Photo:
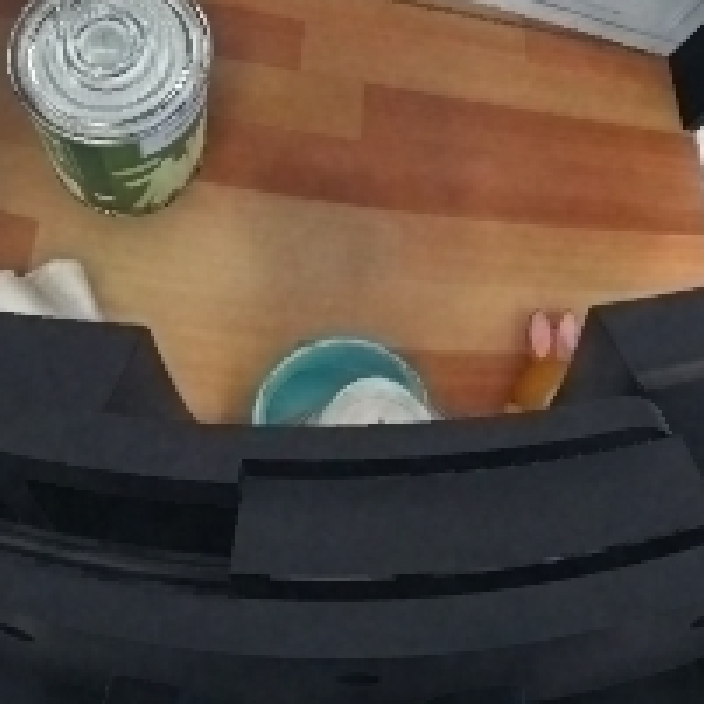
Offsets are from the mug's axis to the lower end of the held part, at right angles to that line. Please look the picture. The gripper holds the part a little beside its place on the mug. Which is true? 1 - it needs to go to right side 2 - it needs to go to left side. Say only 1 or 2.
2
